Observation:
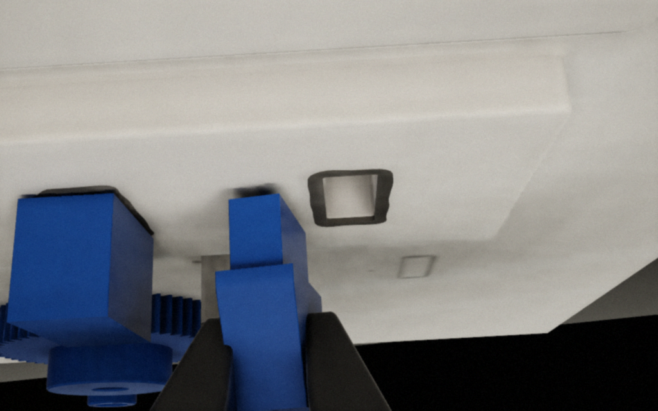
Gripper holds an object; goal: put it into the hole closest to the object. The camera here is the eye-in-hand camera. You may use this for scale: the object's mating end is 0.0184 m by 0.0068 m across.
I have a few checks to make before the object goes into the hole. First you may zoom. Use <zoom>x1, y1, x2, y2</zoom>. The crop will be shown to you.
<zoom>40, 40, 400, 400</zoom>
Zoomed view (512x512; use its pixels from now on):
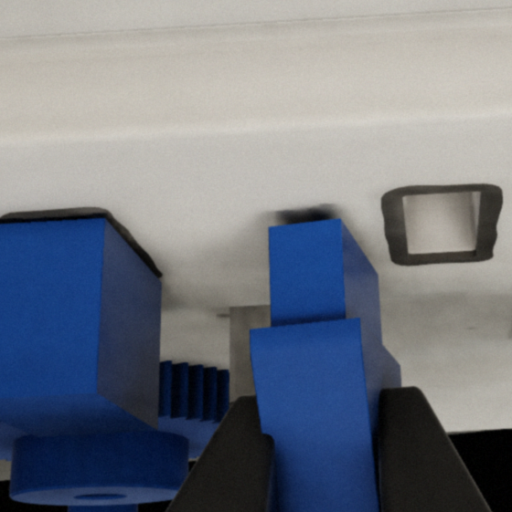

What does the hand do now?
Twist the object 7° clockwise, as seen from its back end. Shift the object 11.5 mm right. Then guide it straight in.

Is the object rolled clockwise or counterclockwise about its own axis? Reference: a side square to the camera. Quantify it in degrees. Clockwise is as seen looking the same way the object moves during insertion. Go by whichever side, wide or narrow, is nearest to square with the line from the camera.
12° counterclockwise

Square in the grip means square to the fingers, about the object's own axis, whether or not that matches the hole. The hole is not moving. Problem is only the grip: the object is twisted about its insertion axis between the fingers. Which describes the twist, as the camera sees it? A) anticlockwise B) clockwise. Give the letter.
A

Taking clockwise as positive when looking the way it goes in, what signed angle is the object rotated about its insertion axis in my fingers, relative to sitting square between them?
-9°
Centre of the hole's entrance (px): (442, 228)
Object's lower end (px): (327, 252)
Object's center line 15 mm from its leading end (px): (334, 403)
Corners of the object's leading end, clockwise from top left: (268, 226), (340, 218), (378, 274), (316, 281)
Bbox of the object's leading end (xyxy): [268, 218, 378, 281]
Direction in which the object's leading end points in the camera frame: [-0.07, -0.94, 0.32]
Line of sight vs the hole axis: 70°
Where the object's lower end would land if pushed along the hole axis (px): (326, 232)
